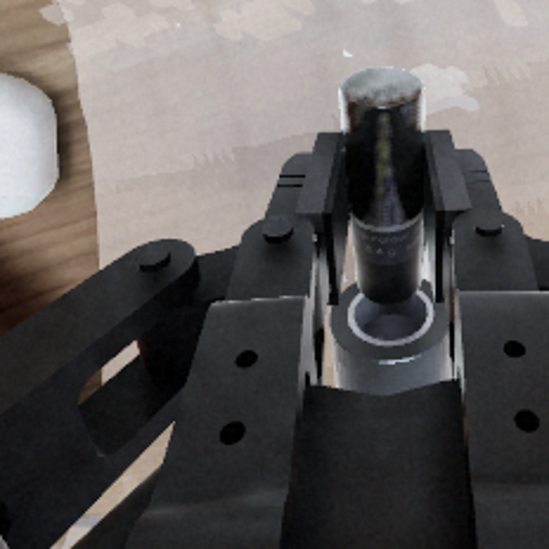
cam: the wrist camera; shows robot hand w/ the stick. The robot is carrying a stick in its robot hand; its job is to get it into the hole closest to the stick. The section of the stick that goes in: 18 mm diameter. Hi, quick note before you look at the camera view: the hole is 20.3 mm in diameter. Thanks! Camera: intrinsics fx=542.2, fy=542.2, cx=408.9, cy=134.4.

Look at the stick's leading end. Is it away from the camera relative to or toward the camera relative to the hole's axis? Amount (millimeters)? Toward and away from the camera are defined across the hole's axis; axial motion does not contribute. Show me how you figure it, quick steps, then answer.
Leading end at (389,280), hole at (390,312)
Gap along the axis ≈ 7.6 mm
Pushed straight in, it lands at (390,301)
Its miss has a component of 11.1 px away from the camera
Scale that way ≈ 2.57 px/mm
Offset = 11.1 / 2.57 = 4.3 mm
Answer: away, 4.3 mm
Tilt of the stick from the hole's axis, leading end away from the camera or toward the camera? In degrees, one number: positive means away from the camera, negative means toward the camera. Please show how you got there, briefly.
If it were straight, the stick would be seen about 49° from end-on
It's seen about 41° from end-on
Its rear end leans 49 - 41 = 8° toward the camera, so its leading end points away from the camera
Answer: 8
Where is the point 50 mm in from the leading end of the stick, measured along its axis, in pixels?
(383,130)
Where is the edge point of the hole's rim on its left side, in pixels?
(353,314)
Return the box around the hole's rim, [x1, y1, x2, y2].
[353, 286, 427, 340]
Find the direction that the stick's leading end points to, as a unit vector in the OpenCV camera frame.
[0.00, 0.82, 0.57]
